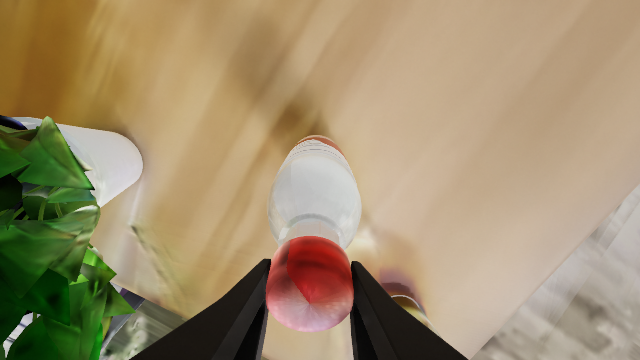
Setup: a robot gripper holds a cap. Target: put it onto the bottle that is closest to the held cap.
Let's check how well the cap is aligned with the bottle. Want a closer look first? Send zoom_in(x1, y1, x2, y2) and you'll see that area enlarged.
zoom_in(250, 190, 390, 330)
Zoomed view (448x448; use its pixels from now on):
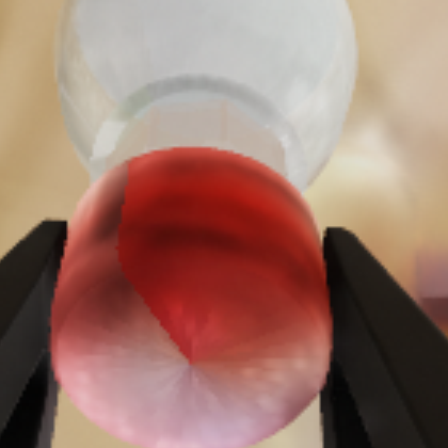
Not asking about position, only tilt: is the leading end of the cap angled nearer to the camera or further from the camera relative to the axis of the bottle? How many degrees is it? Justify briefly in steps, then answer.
If it were straight, the cap would be seen about 32° from end-on
It's seen about 42° from end-on
Its rear end leans 42 - 32 = 10° further from the camera, so its leading end points nearer to the camera
=> Nearer, 10°
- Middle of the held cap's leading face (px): [195, 252]
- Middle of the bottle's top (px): [194, 231]
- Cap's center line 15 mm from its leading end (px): [192, 347]
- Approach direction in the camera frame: [0.00, -0.26, 0.97]
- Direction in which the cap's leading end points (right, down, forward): [-0.01, -0.42, 0.91]
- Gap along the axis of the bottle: 5.2 mm
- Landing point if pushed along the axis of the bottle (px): [196, 229]
